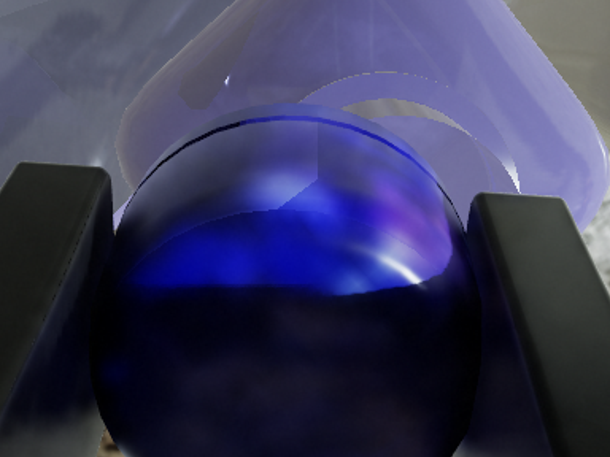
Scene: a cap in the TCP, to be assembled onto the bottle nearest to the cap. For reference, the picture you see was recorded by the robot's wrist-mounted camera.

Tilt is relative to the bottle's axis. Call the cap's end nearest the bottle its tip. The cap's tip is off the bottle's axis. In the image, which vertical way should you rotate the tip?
Down

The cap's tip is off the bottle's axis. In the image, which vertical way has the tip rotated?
Up

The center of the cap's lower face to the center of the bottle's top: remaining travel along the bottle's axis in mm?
Unclear when looking along the axis: roughly 6 to 17 mm. A look from the side would help.

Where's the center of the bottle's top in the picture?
(397, 248)

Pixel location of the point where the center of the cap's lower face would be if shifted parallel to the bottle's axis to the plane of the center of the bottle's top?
(294, 243)

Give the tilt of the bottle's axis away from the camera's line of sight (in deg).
14.8

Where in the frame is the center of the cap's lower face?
(292, 267)

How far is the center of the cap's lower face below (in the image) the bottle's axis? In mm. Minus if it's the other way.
-1

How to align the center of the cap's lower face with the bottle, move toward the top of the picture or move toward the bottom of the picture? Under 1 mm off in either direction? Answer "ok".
ok

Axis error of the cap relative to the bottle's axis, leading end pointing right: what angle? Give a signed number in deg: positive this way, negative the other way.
0.5

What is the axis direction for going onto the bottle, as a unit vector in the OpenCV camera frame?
[-0.02, -0.27, 0.96]

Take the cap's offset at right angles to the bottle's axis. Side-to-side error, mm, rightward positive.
-10 mm

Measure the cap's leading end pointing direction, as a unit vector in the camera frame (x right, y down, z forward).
[-0.01, -0.49, 0.87]

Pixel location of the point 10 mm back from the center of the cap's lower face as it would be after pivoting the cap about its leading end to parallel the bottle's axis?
(290, 299)
